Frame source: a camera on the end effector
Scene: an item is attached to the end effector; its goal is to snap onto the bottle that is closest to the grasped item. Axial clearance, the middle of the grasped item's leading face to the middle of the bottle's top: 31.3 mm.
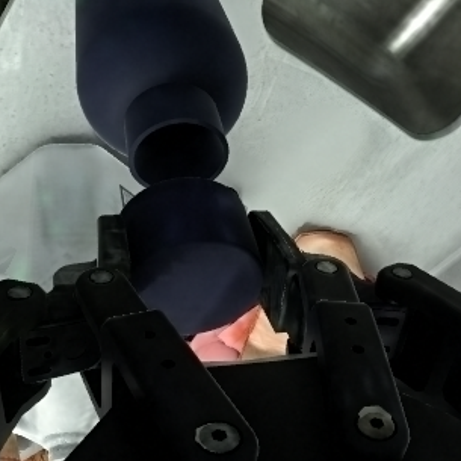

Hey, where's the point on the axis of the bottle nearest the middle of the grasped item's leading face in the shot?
[192, 225]
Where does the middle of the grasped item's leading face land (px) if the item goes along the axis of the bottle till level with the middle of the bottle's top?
[169, 160]
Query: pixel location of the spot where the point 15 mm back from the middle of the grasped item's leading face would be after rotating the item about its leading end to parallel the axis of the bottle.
[187, 265]
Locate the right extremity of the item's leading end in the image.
[246, 214]
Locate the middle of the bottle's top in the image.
[178, 158]
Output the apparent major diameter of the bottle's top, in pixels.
101
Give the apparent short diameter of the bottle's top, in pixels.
74
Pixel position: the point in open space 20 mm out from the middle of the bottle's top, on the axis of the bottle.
[187, 199]
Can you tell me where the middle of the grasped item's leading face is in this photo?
[181, 227]
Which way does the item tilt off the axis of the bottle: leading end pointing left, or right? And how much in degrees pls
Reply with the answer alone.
1.0 deg left
